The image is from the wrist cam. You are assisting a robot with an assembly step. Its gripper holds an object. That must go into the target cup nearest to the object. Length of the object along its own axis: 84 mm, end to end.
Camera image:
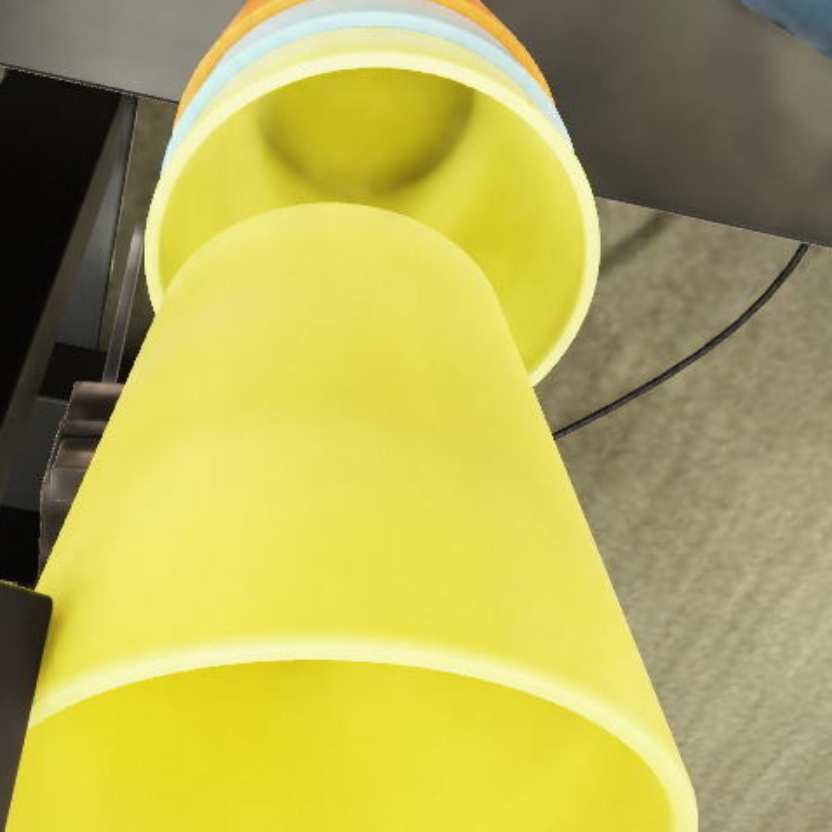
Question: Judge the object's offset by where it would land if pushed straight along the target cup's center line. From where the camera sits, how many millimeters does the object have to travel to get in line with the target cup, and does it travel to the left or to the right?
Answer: 7.2 mm, to the right
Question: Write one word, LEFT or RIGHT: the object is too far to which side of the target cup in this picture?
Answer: LEFT
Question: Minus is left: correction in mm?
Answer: 7.2 mm
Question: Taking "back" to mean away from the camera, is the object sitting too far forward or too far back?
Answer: too far back
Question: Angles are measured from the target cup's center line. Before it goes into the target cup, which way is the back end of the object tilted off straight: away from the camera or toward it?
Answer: The back end is tilted 7° away from the camera.
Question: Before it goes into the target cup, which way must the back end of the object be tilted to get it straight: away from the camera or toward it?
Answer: The back end must be tilted 7° toward the camera.
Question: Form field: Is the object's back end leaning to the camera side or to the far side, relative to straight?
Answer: The back end leans 7° to the far side.
